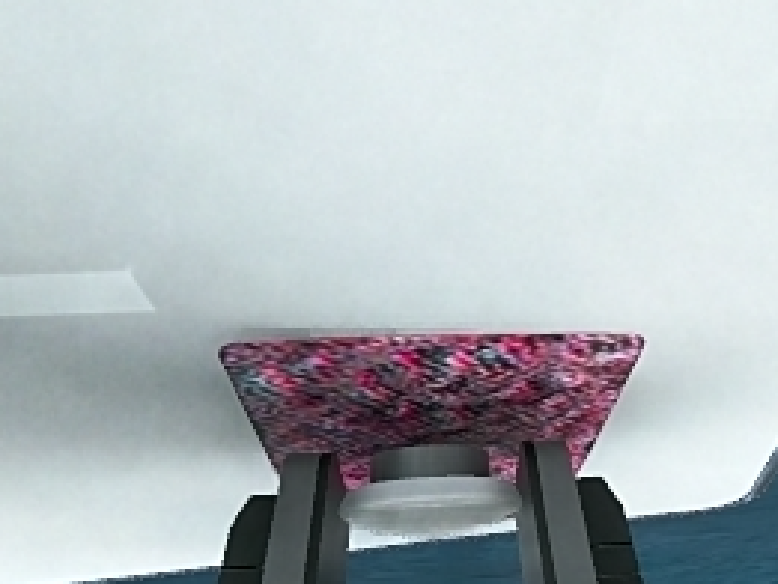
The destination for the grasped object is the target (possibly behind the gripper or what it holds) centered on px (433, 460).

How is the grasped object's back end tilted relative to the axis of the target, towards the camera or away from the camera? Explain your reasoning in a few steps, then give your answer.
If it were straight, the grasped object would be seen about 68° from end-on
It's seen about 80° from end-on
Its back end leans 80 - 68 = 12° away from the camera, so its leading end points towards the camera
Answer: away

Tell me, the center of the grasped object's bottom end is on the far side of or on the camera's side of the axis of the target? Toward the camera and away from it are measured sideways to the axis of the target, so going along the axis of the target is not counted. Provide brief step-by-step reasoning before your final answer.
Leading end at [429, 456], target at [433, 460]
Gap along the axis ≈ 4.2 mm
Pushed straight on, it lands at [428, 432]
Its miss has a component of 27.6 px towards the camera
Scale that way ≈ 2.26 px/mm
Offset = 27.6 / 2.26 = 12.2 mm
Answer: camera's side

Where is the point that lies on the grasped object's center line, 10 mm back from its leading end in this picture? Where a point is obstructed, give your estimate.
[431, 521]

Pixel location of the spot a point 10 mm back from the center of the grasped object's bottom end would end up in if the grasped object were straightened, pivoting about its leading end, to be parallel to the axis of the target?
[431, 518]
